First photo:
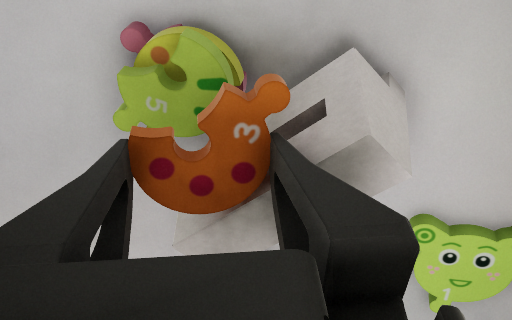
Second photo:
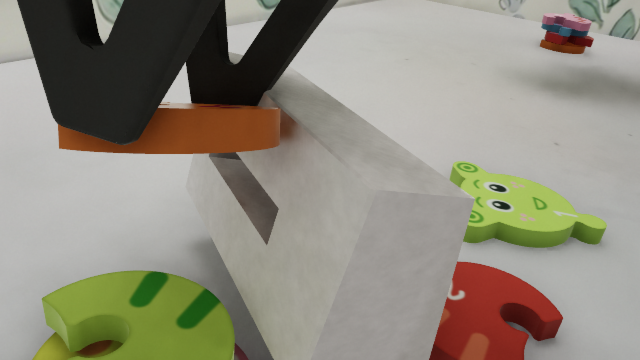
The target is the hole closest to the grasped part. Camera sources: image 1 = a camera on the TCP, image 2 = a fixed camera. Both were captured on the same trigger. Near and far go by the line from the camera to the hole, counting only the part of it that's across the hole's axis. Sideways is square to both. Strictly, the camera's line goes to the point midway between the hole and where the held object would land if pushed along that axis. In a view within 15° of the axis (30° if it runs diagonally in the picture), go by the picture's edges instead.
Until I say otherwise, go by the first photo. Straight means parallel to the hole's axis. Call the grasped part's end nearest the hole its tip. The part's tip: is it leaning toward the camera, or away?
toward
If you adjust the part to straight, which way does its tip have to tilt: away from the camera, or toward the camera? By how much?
Away from the camera, 5 degrees
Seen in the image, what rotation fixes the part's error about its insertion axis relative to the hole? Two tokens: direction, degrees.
clockwise 18
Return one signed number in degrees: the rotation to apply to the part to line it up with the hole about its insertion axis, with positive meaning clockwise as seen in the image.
18
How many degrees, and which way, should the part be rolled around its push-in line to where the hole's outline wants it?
18° clockwise.
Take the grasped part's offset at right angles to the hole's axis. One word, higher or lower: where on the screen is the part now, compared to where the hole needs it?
lower
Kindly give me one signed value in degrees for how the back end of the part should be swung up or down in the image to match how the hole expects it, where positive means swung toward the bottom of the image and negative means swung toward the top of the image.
+10°
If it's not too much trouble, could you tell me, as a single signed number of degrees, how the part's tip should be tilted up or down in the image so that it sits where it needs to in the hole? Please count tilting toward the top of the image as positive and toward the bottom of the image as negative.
+10°
